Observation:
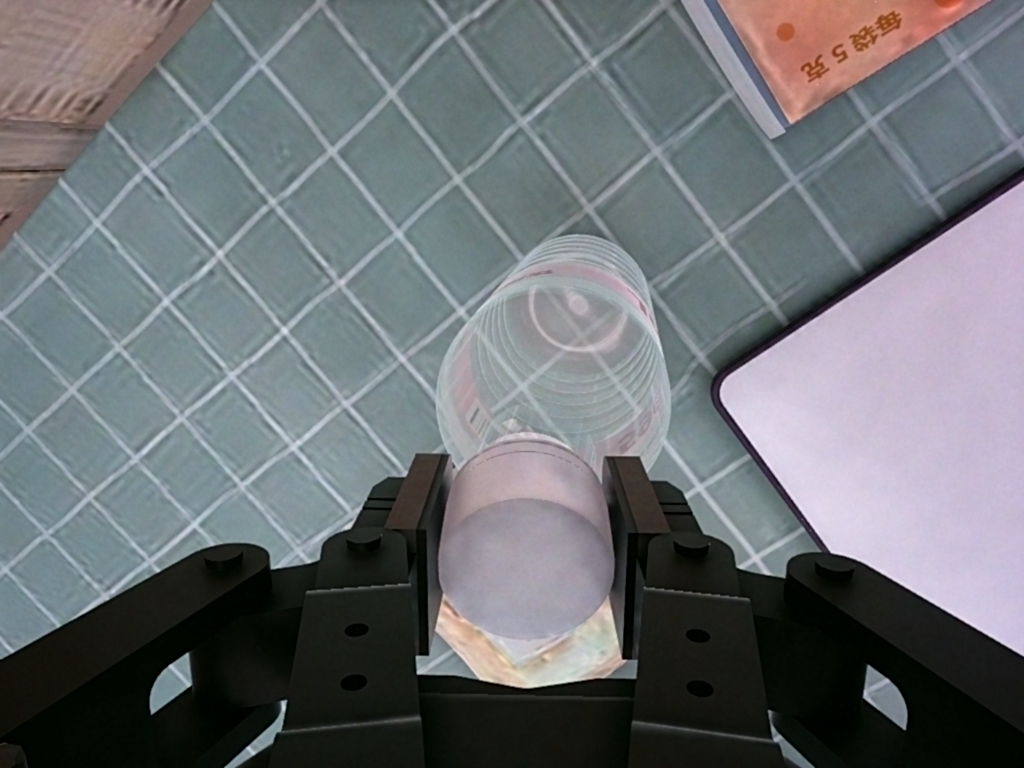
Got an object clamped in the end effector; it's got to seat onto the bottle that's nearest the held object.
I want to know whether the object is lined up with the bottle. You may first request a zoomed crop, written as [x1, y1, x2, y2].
[400, 320, 680, 600]
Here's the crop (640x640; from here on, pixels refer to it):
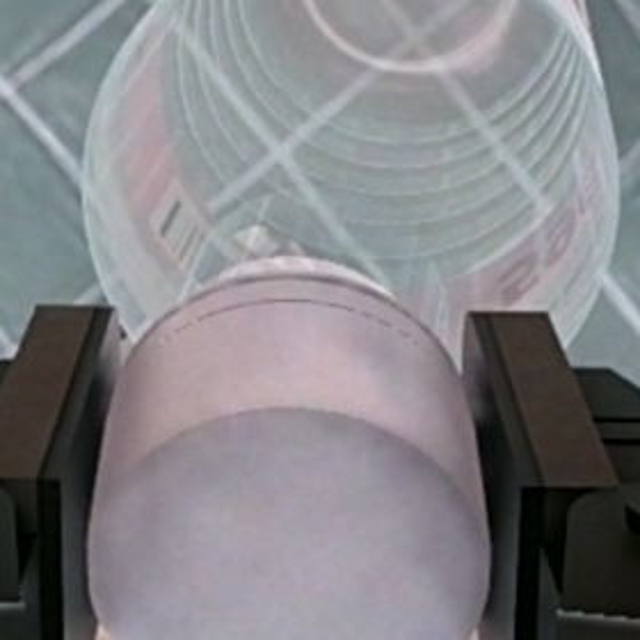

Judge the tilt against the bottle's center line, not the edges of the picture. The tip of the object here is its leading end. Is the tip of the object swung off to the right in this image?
No.

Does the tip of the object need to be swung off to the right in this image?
Yes.

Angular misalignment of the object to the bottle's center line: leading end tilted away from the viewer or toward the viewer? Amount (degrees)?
6° toward

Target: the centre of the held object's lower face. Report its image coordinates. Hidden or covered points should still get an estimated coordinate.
(289, 427)

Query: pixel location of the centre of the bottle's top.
(294, 394)

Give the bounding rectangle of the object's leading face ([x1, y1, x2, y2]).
[110, 268, 468, 573]

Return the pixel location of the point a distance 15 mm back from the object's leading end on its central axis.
(288, 532)

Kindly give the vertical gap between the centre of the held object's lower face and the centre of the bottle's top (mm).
7

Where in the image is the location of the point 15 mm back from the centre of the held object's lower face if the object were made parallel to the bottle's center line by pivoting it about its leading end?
(268, 508)

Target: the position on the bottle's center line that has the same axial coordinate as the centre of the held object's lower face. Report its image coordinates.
(285, 426)

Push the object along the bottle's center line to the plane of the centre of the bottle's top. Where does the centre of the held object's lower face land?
(297, 394)
